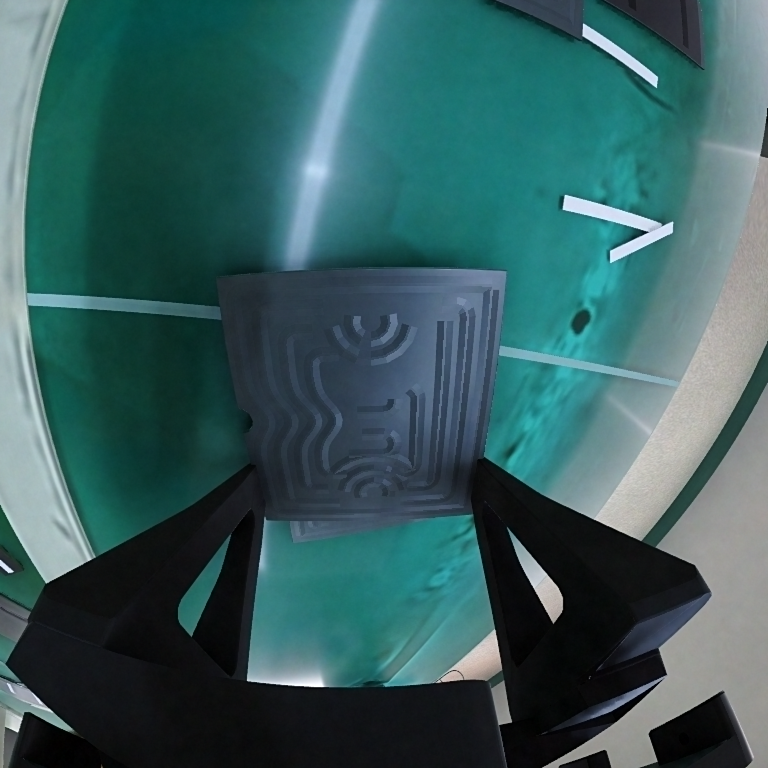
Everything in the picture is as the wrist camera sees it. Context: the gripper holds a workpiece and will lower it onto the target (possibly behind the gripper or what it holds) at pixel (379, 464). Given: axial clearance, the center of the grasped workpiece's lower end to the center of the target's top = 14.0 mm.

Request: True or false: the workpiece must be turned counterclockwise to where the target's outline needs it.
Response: False
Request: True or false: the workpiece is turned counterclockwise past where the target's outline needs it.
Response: True
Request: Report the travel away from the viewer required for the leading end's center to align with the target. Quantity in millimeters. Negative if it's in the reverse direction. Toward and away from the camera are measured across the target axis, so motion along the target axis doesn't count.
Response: 34
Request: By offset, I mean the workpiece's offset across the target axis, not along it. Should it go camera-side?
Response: No.
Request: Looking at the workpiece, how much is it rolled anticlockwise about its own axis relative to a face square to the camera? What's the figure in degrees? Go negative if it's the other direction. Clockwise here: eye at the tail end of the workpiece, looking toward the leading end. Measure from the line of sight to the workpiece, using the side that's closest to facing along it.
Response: 1.3
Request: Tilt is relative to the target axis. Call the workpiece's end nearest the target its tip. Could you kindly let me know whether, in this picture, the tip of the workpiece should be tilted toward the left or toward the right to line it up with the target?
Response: The tip should be tilted toward the left.
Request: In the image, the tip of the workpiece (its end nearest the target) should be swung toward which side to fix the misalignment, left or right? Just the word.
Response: left
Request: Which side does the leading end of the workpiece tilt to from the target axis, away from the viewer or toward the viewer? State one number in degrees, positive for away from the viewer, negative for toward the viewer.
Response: 8.9
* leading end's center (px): (365, 415)
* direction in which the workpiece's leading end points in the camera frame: [-0.05, -0.45, 0.89]
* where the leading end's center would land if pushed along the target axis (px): (353, 388)
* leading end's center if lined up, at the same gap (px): (390, 492)
